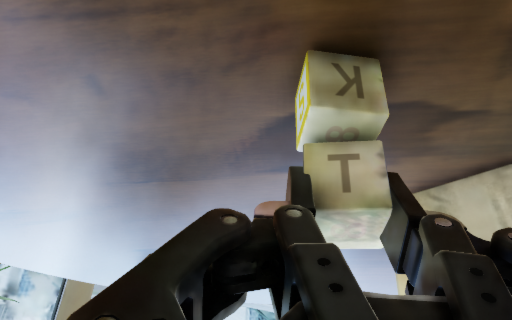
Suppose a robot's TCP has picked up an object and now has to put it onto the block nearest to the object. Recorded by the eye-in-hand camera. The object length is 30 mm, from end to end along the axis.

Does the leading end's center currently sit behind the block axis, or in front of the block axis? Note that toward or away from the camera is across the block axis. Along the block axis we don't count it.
Behind

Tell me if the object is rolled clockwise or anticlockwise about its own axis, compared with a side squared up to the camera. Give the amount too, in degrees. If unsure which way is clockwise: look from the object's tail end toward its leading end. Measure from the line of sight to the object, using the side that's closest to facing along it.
5° clockwise

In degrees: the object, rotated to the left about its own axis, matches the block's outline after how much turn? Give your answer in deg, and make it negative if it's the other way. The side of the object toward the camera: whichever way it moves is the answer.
-13

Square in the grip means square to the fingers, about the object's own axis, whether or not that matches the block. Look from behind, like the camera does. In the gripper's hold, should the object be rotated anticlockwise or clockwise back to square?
It should be rotated clockwise by 9 degrees.

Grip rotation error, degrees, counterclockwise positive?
+9°

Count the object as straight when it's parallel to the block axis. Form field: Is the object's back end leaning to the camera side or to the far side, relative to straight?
The back end leans 4° to the camera side.
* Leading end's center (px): [340, 164]
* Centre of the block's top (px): [340, 135]
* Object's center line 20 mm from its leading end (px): [344, 206]
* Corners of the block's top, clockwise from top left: [309, 105], [391, 114], [366, 160], [295, 153]
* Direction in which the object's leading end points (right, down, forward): [0.05, -0.78, 0.62]
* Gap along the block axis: 2.7 mm
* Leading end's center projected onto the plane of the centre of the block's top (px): [340, 159]
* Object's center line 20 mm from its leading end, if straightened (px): [343, 208]
